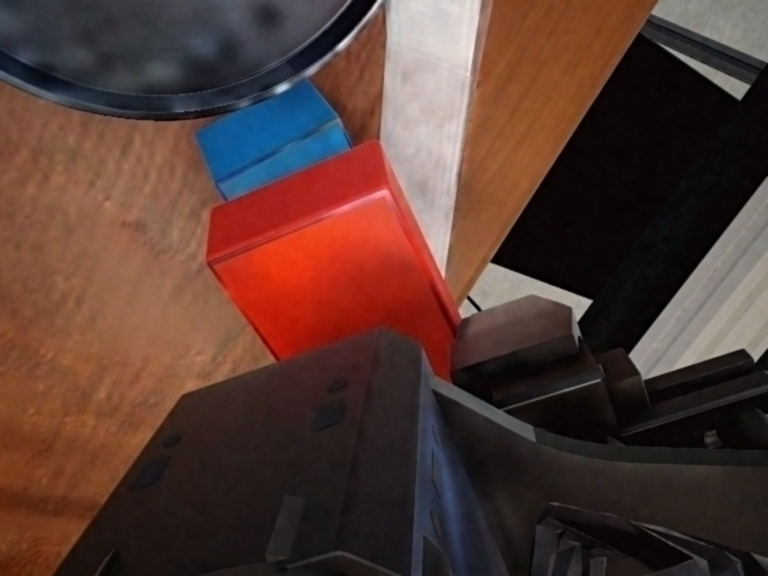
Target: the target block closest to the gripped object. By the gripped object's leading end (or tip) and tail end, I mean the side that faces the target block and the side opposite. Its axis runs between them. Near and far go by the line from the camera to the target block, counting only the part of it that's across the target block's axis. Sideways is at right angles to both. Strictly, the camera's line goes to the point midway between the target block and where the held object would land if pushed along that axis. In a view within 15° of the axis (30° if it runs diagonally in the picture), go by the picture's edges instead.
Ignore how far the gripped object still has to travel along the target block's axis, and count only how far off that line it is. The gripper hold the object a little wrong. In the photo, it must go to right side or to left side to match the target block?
Left side
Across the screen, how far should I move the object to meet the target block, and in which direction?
0.8 mm to the left
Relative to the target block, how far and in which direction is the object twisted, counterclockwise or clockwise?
It's twisted 2° counterclockwise.
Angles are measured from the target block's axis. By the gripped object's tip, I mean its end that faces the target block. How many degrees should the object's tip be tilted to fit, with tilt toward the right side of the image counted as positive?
-14°
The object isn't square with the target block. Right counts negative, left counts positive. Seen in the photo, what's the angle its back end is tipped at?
14°
